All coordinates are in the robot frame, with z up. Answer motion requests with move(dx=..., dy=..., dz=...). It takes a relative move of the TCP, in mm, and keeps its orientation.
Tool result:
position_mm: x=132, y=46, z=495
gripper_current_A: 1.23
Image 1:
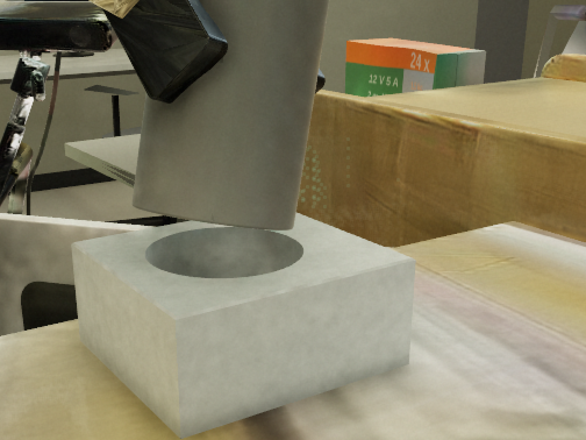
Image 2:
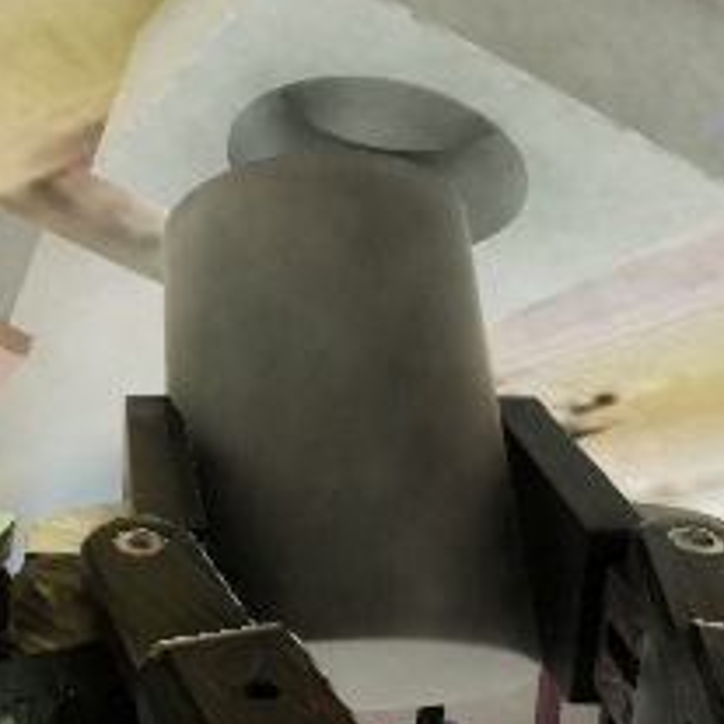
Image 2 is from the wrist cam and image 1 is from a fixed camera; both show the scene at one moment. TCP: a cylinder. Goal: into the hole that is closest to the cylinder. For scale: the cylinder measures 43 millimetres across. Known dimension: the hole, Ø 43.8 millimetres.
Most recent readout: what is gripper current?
1.23 A
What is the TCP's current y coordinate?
46 mm
